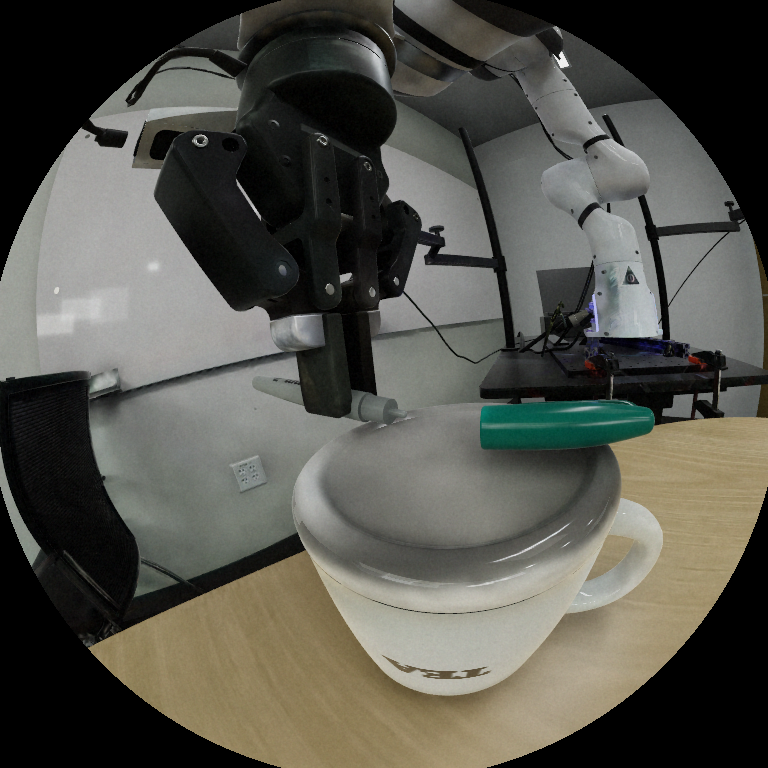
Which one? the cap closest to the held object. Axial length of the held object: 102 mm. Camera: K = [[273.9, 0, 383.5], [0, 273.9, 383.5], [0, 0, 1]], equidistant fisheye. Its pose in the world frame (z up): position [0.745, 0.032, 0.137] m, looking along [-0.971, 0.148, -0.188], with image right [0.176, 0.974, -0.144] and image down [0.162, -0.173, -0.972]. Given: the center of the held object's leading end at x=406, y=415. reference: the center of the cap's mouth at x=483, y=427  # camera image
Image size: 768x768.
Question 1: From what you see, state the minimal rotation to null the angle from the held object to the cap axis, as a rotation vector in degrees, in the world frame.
[6, -5, 9]

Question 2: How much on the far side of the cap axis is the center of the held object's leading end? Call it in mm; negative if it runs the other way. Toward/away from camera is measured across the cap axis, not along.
6.5

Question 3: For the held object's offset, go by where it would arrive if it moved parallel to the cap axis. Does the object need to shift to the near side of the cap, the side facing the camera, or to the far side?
near
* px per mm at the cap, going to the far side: 0.5
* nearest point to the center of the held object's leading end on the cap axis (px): x=398, y=427
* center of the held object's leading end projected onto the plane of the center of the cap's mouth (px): x=485, y=414

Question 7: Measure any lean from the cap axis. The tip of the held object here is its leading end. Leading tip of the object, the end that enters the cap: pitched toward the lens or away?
Toward the lens

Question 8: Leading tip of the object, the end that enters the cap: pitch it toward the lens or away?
Away
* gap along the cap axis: 26.6 mm

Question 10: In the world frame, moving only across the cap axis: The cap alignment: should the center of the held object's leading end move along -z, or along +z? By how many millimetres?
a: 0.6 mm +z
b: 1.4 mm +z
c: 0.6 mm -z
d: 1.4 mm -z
d
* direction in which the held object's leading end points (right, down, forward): [0.81, 0.11, -0.57]

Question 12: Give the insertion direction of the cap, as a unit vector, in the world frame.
[0.61, 0.79, 0.01]
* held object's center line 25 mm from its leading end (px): x=351, y=403

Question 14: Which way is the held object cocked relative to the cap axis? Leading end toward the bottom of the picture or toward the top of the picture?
down

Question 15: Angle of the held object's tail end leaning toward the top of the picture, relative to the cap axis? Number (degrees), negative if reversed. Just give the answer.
10
